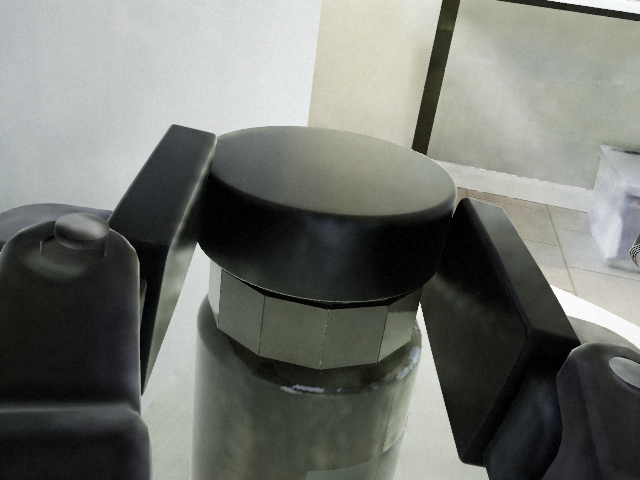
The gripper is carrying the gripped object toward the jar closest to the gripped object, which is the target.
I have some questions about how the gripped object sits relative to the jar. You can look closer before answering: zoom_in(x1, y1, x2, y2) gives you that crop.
zoom_in(130, 0, 490, 360)
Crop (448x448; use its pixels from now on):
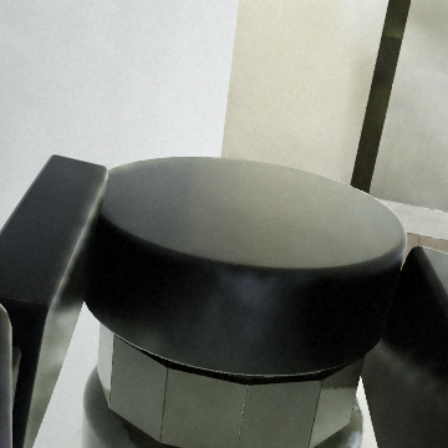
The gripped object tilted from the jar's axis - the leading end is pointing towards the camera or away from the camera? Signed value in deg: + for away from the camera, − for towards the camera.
+1.0
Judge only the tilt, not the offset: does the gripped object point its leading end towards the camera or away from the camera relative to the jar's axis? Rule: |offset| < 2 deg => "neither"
neither
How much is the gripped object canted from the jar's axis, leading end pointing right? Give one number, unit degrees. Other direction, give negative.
+0.6
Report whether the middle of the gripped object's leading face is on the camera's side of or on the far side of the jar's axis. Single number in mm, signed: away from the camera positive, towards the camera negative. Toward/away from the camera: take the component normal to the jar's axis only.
+2.1
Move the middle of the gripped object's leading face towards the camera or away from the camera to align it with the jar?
Towards
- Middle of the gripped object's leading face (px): [234, 296]
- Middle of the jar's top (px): [236, 312]
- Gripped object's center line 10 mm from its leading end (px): [242, 232]
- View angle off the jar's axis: 63.5 deg
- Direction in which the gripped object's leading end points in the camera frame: [-0.12, 0.89, 0.44]
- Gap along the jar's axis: 1.5 mm
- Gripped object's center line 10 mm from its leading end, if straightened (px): [243, 231]
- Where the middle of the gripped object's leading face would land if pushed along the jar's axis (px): [232, 305]
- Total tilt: 1.1 deg
